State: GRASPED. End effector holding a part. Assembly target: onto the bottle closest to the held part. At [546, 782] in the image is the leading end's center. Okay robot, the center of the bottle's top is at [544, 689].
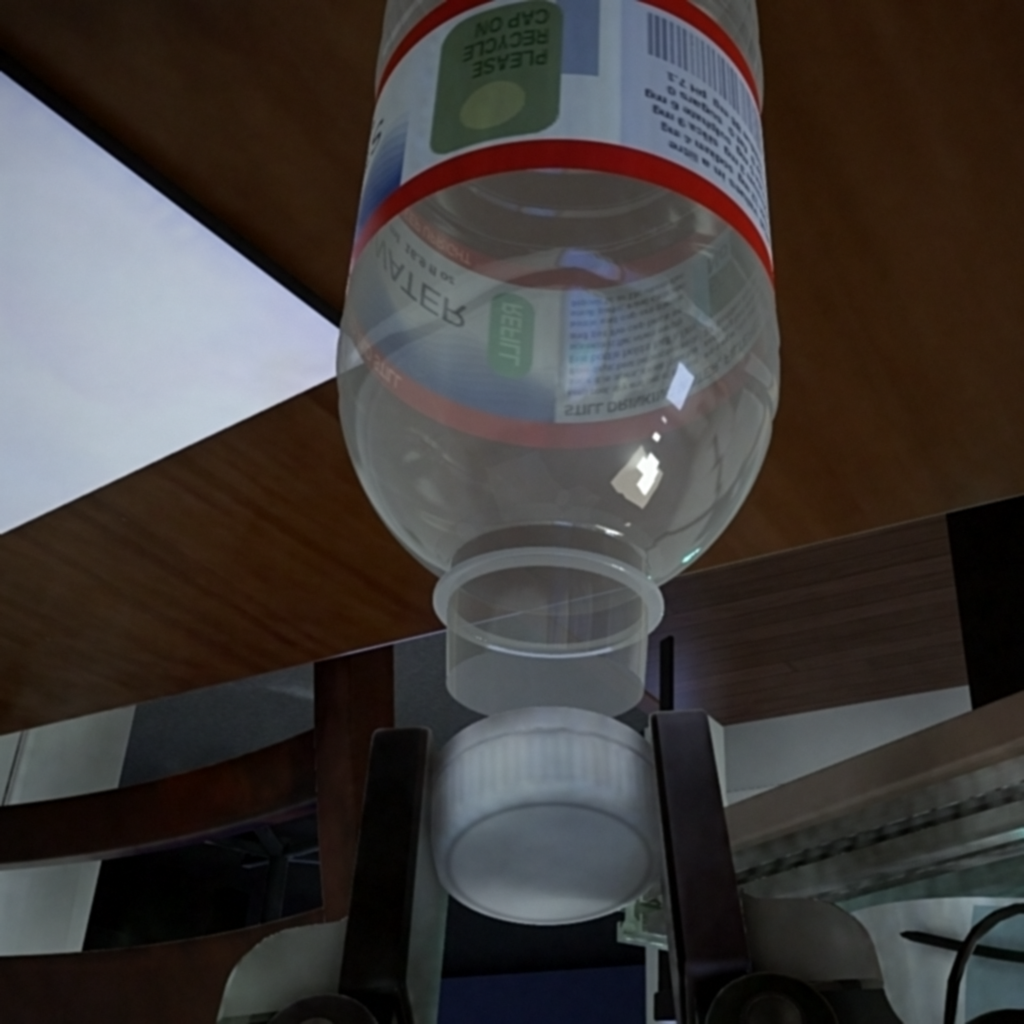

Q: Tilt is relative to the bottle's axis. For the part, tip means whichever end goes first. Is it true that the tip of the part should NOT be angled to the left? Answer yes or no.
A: yes
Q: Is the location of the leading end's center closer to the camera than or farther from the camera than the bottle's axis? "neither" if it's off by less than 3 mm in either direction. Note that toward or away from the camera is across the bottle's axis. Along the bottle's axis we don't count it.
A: farther
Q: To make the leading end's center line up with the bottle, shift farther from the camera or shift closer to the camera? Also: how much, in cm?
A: 0.48 cm closer
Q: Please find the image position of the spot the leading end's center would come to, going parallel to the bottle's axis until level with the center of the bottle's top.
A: [549, 703]
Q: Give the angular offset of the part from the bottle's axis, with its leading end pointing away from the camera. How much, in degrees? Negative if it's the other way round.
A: 18.8
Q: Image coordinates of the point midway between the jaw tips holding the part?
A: [546, 772]
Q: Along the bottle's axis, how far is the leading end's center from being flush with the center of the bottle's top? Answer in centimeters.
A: 1.03 cm
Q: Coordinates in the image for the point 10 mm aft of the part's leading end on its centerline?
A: [548, 852]
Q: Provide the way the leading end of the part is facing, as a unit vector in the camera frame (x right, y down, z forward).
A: [-0.01, -0.65, 0.76]
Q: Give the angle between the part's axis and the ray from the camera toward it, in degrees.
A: 52.8
